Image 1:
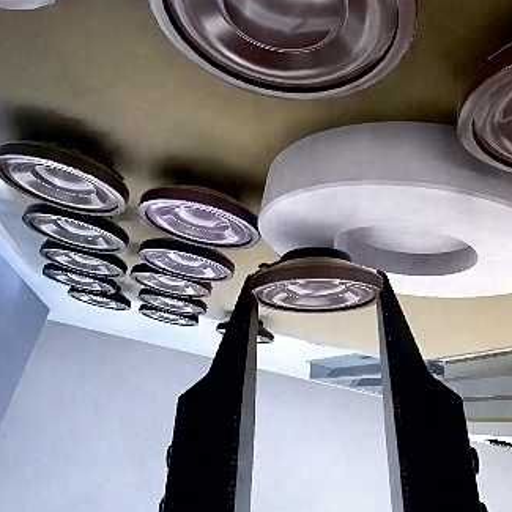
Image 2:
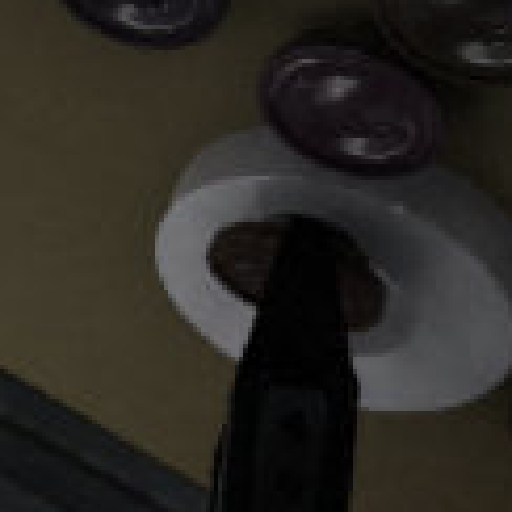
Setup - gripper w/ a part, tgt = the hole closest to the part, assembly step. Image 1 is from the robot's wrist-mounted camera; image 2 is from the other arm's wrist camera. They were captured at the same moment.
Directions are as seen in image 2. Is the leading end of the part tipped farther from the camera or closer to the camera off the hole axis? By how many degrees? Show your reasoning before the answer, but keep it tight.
If it were straight, the part would be seen about 55° from end-on
It's seen about 65° from end-on
Its tail end leans 65 - 55 = 10° farther from the camera, so its leading end points closer to the camera
Answer: 10° closer
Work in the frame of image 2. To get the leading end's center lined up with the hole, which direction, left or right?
right
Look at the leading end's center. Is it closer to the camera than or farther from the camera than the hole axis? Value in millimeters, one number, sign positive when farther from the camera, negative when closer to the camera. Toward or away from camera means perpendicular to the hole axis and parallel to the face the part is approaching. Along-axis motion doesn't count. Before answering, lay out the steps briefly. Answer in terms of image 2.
Image 2: leading end at [313, 237], hole at [331, 301]
Image 1: leading end at [315, 257], hole at [403, 253]
Let g be the gap along the axis, d the offset away from image 2's camera, and s the offset to the right in image 2
s ≈ -7.4 mm
In image 2 it looks -9.6 mm out along the axis: 0.83 g + 0.55 d + 0.01 s = -9.6
In image 1 it looks -21.1 mm across the axis (right is positive): 0.99 d + 0.12 s = -21.1
Solving: g = 2.1 mm, d = -20.4 mm
Answer: -20.4
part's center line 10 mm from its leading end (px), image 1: [316, 296]
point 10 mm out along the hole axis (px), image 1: [398, 294]
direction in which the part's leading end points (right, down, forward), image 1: [0.01, -0.93, 0.36]
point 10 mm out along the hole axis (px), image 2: [314, 343]
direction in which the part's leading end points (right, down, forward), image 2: [0.41, -0.87, 0.28]
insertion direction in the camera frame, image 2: [0.42, -0.79, 0.44]
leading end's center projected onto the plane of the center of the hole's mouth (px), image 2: [316, 228]
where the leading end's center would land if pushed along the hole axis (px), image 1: [316, 250]
